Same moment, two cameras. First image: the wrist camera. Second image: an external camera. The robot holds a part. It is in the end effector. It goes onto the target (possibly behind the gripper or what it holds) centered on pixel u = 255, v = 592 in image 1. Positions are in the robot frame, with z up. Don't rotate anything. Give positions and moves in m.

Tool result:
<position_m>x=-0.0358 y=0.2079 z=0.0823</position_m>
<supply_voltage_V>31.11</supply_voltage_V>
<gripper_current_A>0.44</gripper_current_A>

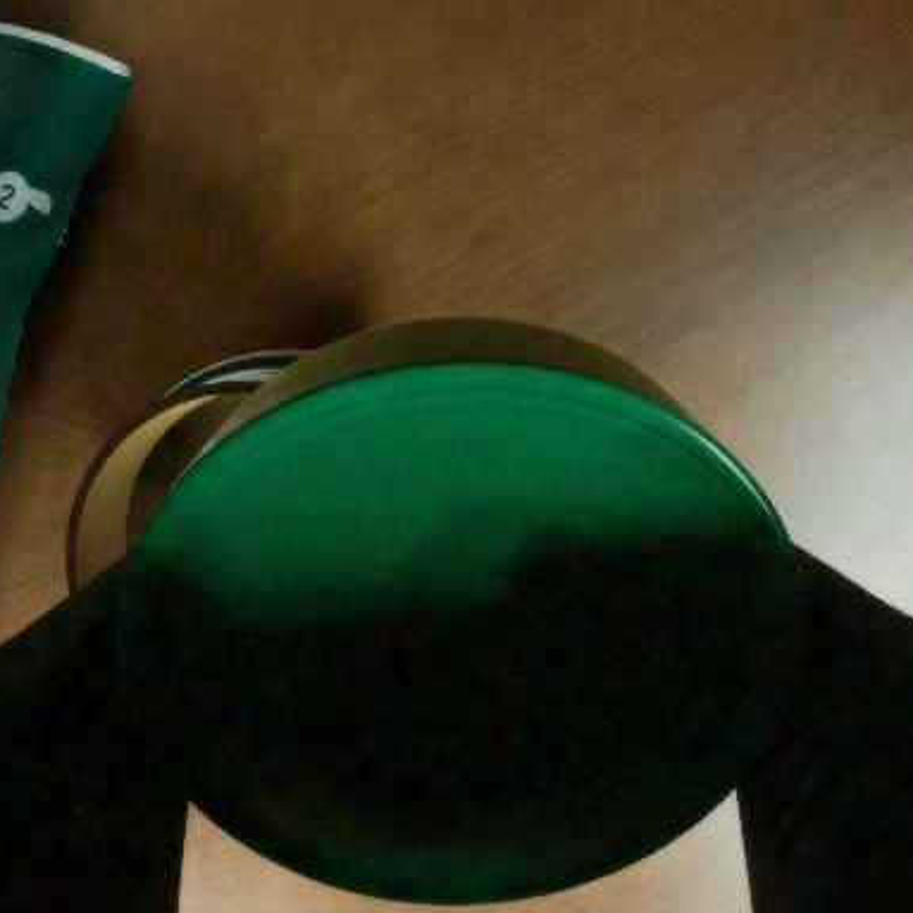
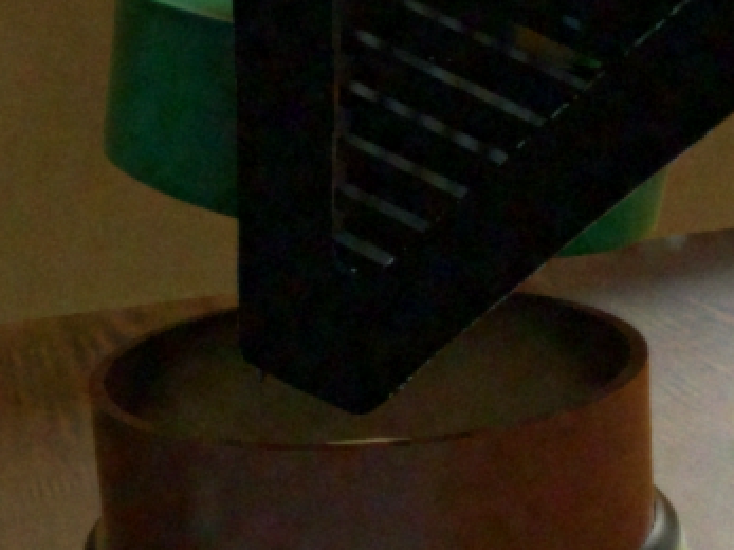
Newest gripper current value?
0.44 A
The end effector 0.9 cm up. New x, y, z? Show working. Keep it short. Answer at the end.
Now at x=-0.0358 y=0.2079 z=0.0823
Move by x=0.0000 y=0.0000 z=0.0090
x: -0.0358 + 0.0000 = -0.0358
y: 0.2079 + 0.0000 = 0.2079
z: 0.0823 + 0.0090 = 0.0913
Answer: x=-0.0358 y=0.2079 z=0.0913
